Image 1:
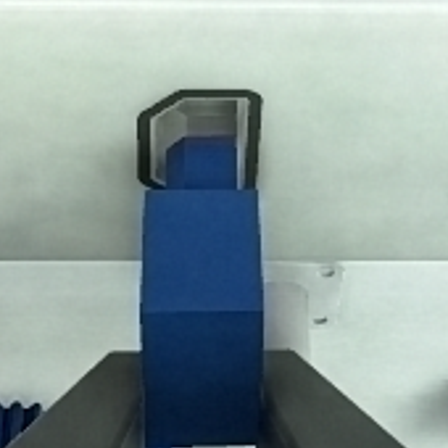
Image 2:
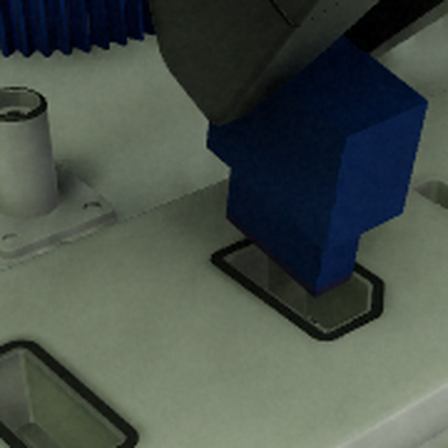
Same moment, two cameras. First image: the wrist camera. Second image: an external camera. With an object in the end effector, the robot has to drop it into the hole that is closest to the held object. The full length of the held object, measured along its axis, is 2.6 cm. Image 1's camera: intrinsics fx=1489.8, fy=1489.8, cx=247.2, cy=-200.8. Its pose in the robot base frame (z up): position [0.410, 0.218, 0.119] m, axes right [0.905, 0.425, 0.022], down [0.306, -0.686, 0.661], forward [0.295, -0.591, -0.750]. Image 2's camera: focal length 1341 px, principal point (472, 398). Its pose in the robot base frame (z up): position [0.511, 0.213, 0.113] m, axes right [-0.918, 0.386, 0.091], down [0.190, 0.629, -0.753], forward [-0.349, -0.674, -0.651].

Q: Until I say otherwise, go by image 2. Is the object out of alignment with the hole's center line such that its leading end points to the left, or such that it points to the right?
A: Left
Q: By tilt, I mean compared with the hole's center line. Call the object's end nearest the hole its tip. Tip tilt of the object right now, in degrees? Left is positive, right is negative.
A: +6°
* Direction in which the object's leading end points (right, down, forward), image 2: [-0.21, 0.65, 0.73]
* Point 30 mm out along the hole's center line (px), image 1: (200, 397)
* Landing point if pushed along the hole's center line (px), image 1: (201, 159)
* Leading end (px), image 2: (294, 245)
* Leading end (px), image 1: (201, 188)
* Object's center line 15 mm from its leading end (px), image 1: (201, 292)
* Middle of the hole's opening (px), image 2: (303, 278)
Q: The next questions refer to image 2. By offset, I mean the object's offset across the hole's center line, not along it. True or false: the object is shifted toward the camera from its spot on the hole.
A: False
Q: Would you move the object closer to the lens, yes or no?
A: Yes
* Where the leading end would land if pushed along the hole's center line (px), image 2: (294, 271)
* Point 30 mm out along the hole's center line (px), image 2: (306, 53)
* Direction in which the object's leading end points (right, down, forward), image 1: [-0.03, -0.52, 0.85]
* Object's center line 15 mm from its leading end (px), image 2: (309, 147)
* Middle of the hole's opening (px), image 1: (200, 150)
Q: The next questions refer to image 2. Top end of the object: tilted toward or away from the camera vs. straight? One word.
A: toward
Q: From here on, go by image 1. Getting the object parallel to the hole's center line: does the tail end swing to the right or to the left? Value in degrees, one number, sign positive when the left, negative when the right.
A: 0
